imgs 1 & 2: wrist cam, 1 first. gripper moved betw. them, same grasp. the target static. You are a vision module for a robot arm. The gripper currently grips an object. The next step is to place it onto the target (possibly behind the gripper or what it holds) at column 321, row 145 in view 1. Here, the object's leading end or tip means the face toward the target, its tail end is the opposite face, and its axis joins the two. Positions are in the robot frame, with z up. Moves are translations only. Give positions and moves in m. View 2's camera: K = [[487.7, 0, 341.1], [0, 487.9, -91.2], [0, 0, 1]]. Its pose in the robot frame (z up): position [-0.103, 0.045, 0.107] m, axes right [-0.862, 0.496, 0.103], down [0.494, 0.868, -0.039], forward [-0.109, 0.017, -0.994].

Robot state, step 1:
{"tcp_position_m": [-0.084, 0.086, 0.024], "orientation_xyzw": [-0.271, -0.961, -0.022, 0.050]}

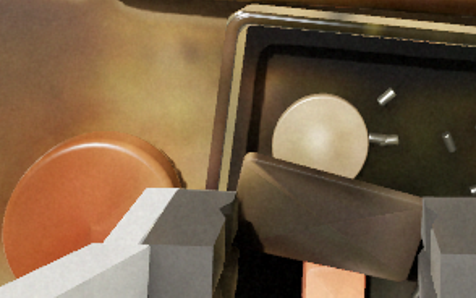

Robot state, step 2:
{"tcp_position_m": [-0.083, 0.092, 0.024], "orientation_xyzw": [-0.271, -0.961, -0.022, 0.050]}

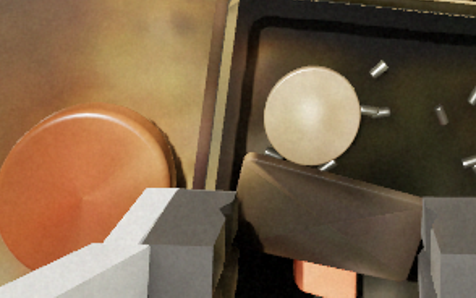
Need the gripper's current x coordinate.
-0.083
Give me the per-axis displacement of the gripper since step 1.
[0.001, 0.006, 0.000]
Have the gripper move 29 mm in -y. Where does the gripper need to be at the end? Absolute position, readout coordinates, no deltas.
[-0.083, 0.063, 0.024]
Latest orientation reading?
[-0.271, -0.961, -0.022, 0.050]
